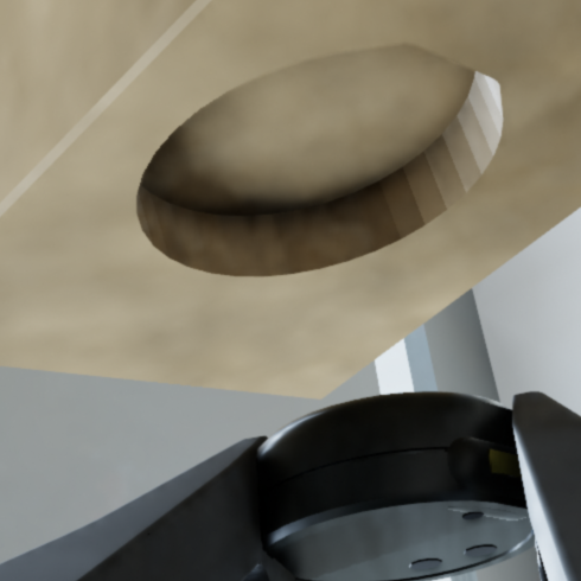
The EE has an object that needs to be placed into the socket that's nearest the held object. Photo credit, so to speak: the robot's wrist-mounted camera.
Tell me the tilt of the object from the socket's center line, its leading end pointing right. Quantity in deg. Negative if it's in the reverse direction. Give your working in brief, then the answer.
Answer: Leading end at (389, 428)
10 mm back along its center line: (401, 522)
If it were straight, that would be at (421, 517)
The difference has a component of 20.1 px left
At about 10.23 px/mm, that's 20.1 / 10.23 = 2.0 mm
Its rear end leans asin(2.0 / 10) = 12° that way, so its leading end points right
Final answer: 12

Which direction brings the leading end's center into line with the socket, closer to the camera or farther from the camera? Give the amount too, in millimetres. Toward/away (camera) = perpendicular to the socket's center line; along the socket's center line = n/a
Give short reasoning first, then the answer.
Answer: Leading end at (389, 428), socket at (328, 172)
Gap along the axis ≈ 18.1 mm
Pushed straight in, it lands at (337, 278)
Its miss has a component of 103.0 px farther from the camera
Scale that way ≈ 5.0 px/mm
Offset = 103.0 / 5.0 = 20.6 mm
Final answer: 20.6 mm closer

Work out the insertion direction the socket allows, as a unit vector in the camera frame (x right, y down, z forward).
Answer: [-0.34, -0.85, 0.40]

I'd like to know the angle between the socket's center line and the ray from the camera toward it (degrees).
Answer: 58

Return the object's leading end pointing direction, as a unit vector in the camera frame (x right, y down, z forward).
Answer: [-0.15, -0.90, 0.41]

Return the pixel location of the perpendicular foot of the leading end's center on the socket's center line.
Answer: (388, 339)
